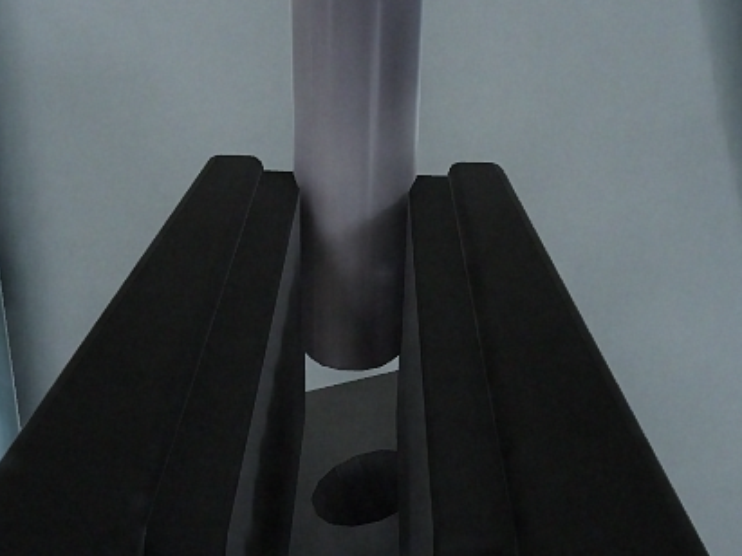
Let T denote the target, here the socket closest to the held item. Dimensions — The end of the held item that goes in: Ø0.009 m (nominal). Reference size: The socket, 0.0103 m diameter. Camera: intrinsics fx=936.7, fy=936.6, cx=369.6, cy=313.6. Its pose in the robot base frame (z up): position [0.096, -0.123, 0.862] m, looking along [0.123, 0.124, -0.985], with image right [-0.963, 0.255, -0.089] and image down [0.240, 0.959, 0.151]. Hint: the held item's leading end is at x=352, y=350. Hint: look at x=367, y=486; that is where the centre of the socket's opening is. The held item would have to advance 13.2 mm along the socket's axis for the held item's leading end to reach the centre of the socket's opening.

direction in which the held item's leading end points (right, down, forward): [-0.02, 0.91, 0.42]
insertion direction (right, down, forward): [0.27, 0.86, 0.43]
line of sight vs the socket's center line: 55 degrees
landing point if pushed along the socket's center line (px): x=395, y=480
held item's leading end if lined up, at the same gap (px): x=323, y=356
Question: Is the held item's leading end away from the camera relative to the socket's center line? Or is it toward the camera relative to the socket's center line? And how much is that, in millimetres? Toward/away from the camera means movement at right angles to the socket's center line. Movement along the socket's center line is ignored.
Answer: 0 mm
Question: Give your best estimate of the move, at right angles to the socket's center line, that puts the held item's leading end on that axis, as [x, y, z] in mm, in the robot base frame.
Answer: [2.4, 0.0, 0.0]
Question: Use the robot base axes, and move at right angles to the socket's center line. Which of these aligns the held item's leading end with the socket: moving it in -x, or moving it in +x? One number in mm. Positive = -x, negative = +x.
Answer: -2
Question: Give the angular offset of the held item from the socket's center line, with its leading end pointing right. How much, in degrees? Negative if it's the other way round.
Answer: -17
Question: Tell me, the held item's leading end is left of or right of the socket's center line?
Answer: right
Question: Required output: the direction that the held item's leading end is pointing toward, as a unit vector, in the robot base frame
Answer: [0.29, 0.92, -0.27]
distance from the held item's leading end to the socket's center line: 2 mm
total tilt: 17 degrees
